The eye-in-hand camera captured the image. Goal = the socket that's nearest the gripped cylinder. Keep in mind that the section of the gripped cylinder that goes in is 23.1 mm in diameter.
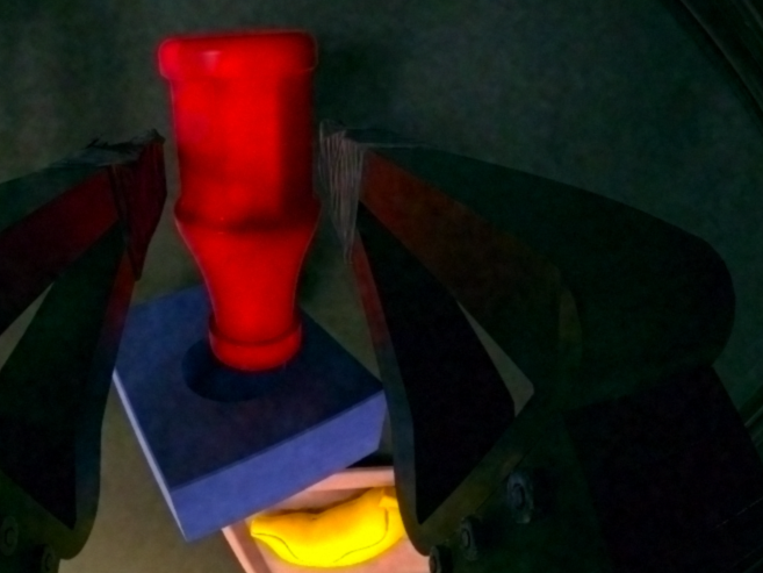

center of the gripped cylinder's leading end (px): [255, 343]
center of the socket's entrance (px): [233, 363]
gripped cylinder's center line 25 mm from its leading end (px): [250, 258]
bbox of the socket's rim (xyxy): [180, 330, 286, 402]
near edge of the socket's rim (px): [235, 402]
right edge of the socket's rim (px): [285, 358]
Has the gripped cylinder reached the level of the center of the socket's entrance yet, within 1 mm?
no
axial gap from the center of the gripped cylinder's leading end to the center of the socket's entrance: 6.9 mm
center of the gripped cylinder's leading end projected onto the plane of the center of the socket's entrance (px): [257, 362]
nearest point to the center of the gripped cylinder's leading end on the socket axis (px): [231, 344]
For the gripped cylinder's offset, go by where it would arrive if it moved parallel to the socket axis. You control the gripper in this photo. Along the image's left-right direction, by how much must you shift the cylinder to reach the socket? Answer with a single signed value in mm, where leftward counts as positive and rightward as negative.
+6.4 mm
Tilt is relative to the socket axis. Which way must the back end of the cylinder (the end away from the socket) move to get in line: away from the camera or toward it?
Toward it
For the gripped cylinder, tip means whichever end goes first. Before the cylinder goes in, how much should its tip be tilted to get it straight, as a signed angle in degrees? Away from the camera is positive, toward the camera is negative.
+3°
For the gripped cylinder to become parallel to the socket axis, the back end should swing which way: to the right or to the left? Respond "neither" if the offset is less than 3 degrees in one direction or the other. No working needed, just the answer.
neither
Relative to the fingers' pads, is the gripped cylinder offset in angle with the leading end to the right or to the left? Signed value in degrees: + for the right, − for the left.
1
